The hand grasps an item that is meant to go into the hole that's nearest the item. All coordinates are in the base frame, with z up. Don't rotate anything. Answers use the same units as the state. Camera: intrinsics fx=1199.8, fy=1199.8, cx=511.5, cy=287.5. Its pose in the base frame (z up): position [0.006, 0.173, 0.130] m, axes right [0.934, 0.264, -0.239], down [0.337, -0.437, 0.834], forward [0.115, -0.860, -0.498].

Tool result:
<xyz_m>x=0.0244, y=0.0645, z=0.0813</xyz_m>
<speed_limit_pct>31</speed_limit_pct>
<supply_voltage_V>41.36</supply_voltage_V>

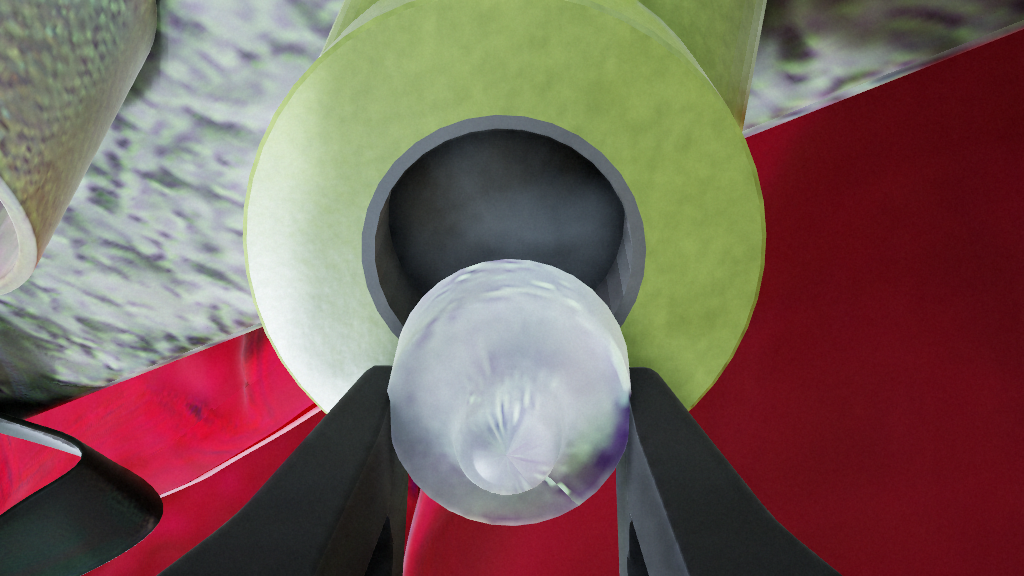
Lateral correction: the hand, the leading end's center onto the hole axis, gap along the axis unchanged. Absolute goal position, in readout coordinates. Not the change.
x=0.0207, y=0.0695, z=0.0771
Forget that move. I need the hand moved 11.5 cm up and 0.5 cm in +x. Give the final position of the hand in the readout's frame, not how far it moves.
x=0.0294, y=0.0645, z=0.1963
